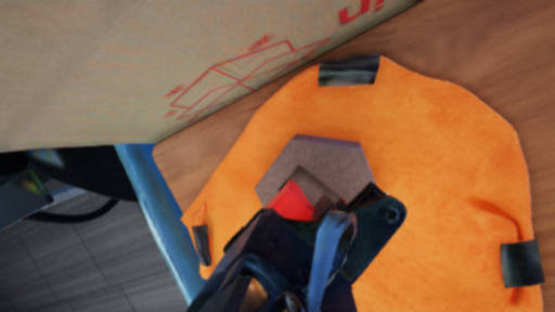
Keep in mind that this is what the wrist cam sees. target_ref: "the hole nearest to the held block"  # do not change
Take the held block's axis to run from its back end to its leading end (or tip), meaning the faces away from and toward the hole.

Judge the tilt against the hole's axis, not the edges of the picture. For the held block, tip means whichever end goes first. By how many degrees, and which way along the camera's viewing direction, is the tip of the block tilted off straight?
9.0° away from the camera
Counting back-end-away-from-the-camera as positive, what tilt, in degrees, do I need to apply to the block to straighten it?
9.0 degrees
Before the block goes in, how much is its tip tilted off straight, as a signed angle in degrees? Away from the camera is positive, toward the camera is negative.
+9.0°
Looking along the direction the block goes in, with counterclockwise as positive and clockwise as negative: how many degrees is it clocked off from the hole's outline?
-4.1°
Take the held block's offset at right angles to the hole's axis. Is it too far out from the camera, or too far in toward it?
Too far out from the camera, 5 mm.
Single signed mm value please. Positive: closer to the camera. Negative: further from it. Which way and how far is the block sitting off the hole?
-5
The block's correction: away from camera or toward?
Toward the camera.
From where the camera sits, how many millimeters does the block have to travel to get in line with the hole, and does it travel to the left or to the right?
3 mm, to the right
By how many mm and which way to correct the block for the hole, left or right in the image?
3 mm right
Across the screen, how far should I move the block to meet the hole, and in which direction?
3 mm to the right
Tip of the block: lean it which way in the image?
Right
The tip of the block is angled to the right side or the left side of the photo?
It is angled to the left side.
